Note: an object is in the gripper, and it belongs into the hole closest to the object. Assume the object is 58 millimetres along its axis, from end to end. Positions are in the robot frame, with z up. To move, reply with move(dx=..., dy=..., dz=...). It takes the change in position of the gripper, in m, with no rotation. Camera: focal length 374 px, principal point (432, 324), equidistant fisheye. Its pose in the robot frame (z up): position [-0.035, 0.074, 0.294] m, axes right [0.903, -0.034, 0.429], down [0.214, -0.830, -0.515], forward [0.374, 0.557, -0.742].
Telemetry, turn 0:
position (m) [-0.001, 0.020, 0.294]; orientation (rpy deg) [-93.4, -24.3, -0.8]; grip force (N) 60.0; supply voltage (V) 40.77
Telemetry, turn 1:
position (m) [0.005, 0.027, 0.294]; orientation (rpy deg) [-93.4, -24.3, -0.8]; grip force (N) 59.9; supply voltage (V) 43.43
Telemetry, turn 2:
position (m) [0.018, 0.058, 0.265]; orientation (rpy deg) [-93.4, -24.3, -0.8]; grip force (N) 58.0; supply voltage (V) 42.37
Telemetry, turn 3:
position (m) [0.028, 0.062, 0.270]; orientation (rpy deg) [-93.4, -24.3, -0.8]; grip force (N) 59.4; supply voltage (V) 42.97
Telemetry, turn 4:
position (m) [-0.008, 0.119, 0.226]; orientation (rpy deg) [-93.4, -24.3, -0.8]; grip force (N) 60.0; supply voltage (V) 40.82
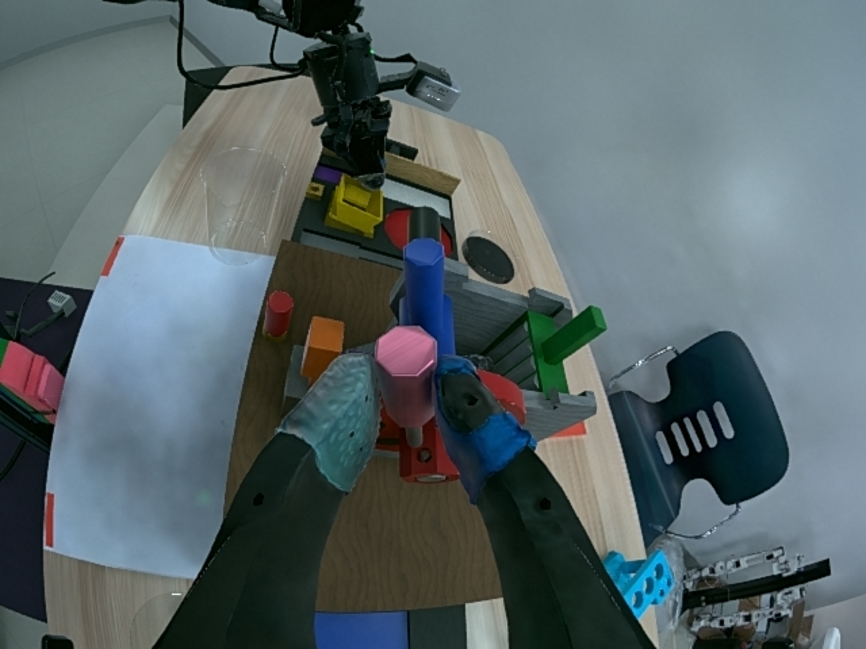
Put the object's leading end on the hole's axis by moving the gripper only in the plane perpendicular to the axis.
move(dx=0.000, dy=-0.002, dz=0.000)
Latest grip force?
60.0 N
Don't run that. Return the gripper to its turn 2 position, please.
move(dx=0.026, dy=-0.061, dz=0.039)
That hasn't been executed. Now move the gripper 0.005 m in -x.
move(dx=-0.005, dy=0.000, dz=0.000)
